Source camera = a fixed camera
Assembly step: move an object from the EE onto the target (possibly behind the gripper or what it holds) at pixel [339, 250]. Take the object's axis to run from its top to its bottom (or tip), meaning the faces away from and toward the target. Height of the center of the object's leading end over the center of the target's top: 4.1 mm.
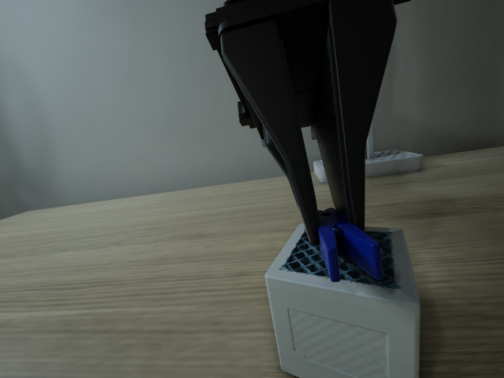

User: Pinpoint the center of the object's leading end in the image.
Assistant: [334, 246]
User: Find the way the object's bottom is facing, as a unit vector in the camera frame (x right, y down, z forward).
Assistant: [0.14, 0.99, 0.07]
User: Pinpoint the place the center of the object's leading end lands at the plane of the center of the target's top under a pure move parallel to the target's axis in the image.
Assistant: [335, 257]
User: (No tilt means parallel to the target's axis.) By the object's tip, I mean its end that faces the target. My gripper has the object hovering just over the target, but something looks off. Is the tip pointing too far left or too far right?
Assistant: Too far right.
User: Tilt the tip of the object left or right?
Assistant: Left
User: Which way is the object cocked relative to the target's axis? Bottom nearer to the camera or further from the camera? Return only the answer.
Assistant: Nearer
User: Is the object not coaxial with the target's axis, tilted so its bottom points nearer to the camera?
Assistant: Yes
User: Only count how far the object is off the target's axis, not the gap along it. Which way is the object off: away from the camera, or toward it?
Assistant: toward
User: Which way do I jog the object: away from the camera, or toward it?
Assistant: away
